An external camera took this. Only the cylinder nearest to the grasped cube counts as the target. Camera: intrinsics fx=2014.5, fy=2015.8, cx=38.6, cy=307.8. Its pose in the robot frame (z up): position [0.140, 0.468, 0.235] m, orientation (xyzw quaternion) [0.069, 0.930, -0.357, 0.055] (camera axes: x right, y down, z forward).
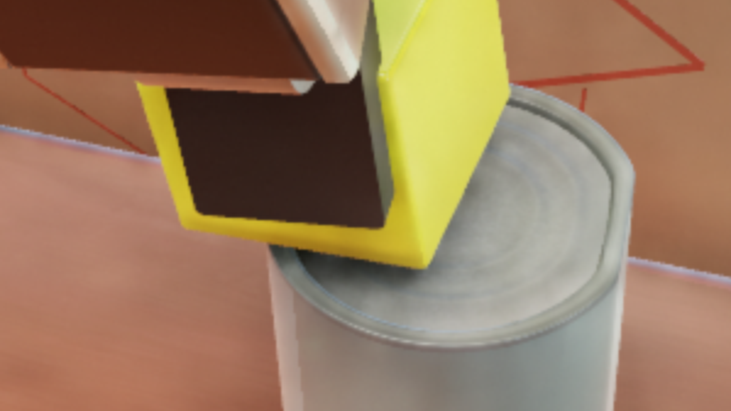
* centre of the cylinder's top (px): (450, 208)
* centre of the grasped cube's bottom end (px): (346, 163)
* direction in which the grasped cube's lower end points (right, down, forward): [0.27, 0.66, 0.70]
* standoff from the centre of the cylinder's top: 5 mm
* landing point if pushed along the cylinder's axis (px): (348, 191)

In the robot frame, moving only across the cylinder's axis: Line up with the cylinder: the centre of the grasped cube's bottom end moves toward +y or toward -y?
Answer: +y

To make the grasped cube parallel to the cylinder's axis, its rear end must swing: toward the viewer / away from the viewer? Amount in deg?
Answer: toward, 1 deg

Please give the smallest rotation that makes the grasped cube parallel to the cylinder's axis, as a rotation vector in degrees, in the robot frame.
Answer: [-2, -7, 0]

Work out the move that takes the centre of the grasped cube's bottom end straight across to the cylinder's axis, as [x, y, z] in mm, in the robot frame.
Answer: [-10.8, 5.4, 0.0]

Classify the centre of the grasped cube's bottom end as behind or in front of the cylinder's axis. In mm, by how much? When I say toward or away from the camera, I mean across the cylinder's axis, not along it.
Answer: behind, 3 mm

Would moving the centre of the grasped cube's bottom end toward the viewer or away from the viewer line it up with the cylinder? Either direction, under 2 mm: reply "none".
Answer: toward

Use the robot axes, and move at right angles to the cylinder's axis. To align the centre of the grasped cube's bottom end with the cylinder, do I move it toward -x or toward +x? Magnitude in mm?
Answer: -x, 11 mm

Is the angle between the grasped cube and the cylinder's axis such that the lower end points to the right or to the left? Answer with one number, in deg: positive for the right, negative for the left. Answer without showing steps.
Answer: 7

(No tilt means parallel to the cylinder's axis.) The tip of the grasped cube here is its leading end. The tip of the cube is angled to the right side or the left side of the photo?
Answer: It is angled to the right side.

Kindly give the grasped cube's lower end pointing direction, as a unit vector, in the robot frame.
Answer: [-0.12, 0.04, -0.99]

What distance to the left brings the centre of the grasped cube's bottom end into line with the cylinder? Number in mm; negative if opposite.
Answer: -12

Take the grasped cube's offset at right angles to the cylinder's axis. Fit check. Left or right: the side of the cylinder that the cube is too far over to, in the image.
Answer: Left
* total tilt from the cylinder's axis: 7 deg
